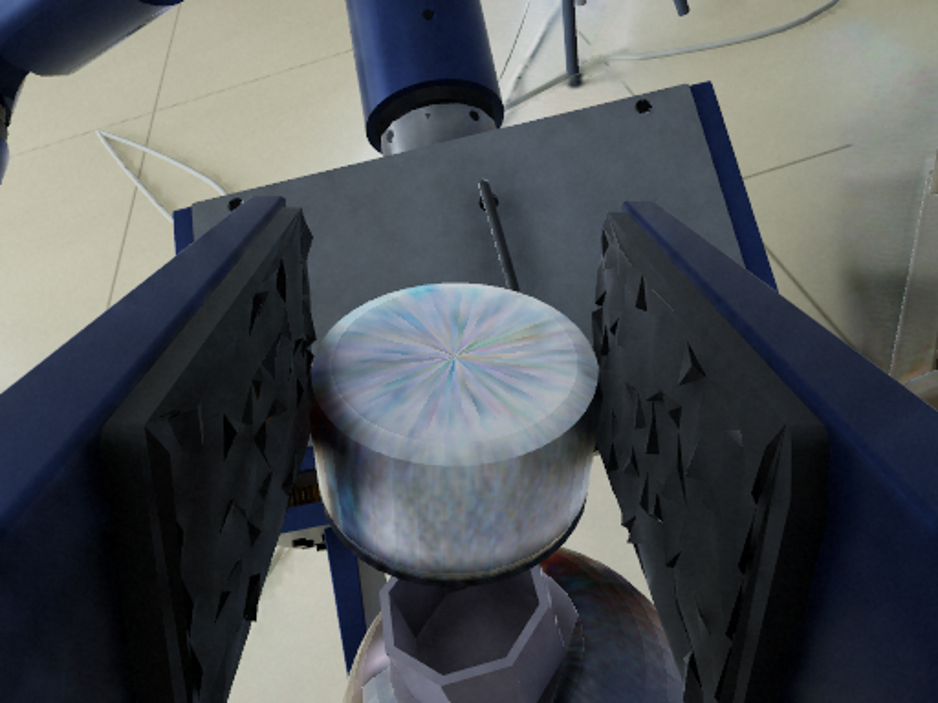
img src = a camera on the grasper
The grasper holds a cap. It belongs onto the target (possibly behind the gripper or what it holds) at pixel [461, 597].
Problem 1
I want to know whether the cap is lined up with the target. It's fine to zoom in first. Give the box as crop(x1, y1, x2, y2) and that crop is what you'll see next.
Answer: crop(80, 143, 640, 703)
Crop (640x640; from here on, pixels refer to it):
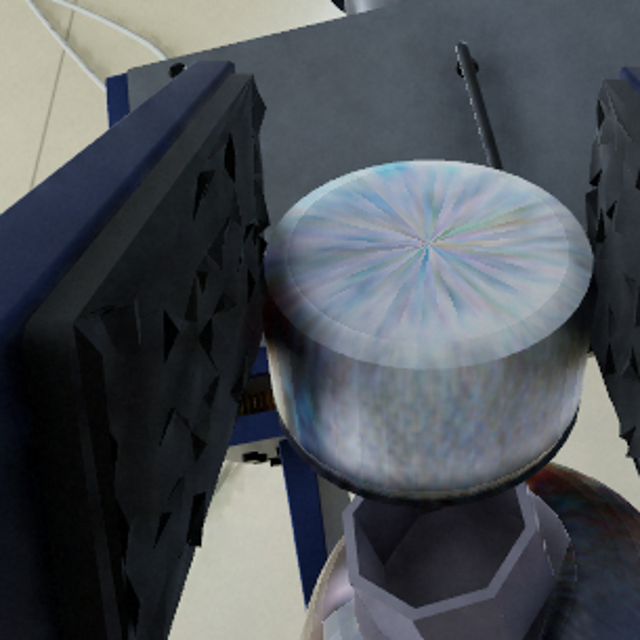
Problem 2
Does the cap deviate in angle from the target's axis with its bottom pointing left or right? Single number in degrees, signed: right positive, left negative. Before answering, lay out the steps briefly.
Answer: Bottom at (428,379)
10 mm back along its center line: (427,309)
If it were straight, that would be at (403,316)
The difference has a component of 24.7 px right
At about 10.18 px/mm, that's 24.7 / 10.18 = 2.4 mm
Its tail end leans asin(2.4 / 10) = 14° that way, so its bottom points left
Final answer: -14
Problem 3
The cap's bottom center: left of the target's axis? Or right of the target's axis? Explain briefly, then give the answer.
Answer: Bottom at (428,379), target at (435,519)
Gap along the axis ≈ 30.6 mm
Pushed straight on, it lands at (485,526)
Its miss has a component of 43.2 px right
Scale that way ≈ 7.83 px/mm
Offset = 43.2 / 7.83 = 5.5 mm
Final answer: right
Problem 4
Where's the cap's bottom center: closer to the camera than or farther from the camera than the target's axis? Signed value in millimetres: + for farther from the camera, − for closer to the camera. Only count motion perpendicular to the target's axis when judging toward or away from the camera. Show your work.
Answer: Bottom at (428,379), target at (435,519)
Gap along the axis ≈ 30.6 mm
Pushed straight on, it lands at (485,526)
Its miss has a component of 27.3 px closer to the camera
Scale that way ≈ 6.84 px/mm
Offset = 27.3 / 6.84 = 4.0 mm
Final answer: -4.0
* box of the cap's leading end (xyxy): [275, 279, 579, 507]
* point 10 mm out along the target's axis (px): (416,477)
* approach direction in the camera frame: [0.23, 0.72, 0.66]
